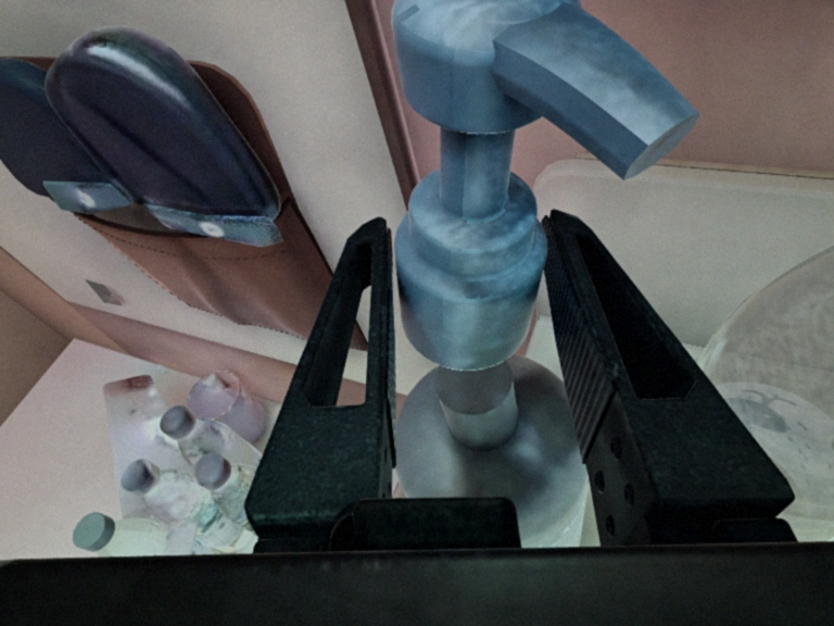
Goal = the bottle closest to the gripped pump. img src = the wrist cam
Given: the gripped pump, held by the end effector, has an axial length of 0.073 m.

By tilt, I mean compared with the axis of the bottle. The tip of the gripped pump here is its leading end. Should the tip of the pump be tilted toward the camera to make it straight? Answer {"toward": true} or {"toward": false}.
{"toward": true}
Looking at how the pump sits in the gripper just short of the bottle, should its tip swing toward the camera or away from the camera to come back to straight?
Its tip should swing 3° toward the camera.
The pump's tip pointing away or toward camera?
away
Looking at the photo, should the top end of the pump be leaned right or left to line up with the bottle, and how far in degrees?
Left, 10°
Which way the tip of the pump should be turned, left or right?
It should be turned to the right.
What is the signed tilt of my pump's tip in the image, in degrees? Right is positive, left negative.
-10°
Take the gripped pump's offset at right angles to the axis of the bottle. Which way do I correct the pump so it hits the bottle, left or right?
left
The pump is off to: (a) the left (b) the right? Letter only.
b
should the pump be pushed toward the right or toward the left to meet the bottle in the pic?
toward the left
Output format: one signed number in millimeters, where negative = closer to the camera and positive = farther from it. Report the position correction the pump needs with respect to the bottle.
7
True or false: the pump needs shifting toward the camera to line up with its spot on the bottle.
False
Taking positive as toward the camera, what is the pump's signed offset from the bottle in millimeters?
+7 mm
